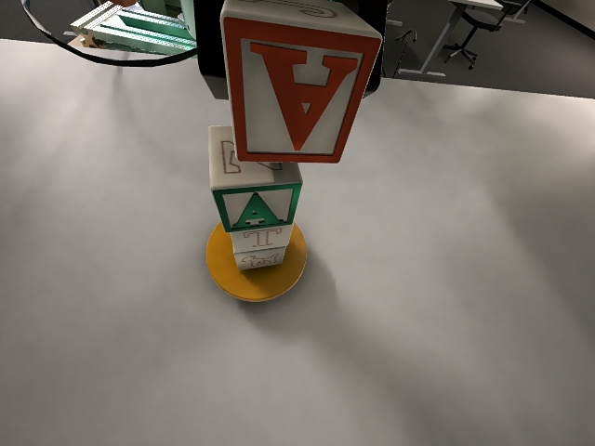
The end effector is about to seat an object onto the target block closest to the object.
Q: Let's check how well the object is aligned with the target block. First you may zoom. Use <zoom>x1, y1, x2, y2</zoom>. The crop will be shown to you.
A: <zoom>120, 0, 460, 340</zoom>
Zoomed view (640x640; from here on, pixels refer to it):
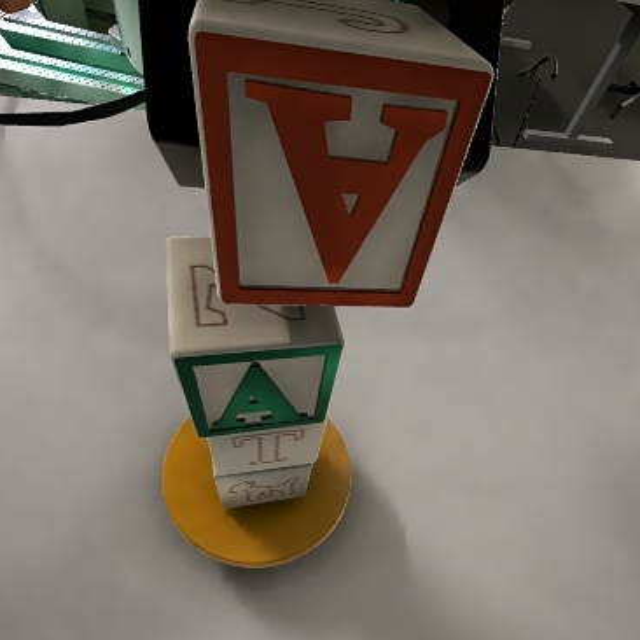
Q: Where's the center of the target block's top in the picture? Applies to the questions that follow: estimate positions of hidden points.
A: [251, 285]
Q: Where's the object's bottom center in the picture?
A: [310, 253]
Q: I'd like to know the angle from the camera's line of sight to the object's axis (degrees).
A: 59
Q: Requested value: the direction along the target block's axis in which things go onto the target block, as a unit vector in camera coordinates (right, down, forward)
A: [-0.14, 0.49, 0.86]
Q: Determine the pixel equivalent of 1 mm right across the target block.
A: 5.5
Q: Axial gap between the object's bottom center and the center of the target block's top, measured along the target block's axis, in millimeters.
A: 8.0 mm
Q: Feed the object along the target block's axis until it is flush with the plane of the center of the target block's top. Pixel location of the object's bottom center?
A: [306, 289]
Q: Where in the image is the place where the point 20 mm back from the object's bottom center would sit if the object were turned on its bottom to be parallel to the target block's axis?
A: [324, 124]
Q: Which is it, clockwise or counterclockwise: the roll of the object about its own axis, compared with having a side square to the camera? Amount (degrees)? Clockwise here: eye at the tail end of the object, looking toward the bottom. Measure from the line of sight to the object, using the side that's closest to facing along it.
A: 9° counterclockwise
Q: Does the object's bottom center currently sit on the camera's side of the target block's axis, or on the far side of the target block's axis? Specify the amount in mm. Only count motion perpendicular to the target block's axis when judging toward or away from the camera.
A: 0.3 mm to the far side
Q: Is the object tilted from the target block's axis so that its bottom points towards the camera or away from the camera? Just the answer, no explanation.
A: towards
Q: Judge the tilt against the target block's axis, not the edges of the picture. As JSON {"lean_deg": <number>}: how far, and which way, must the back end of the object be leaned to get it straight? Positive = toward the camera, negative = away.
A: {"lean_deg": 7}
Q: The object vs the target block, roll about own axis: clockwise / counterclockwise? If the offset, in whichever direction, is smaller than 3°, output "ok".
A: clockwise
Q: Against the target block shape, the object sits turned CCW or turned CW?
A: CW
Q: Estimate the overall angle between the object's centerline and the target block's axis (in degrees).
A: 7
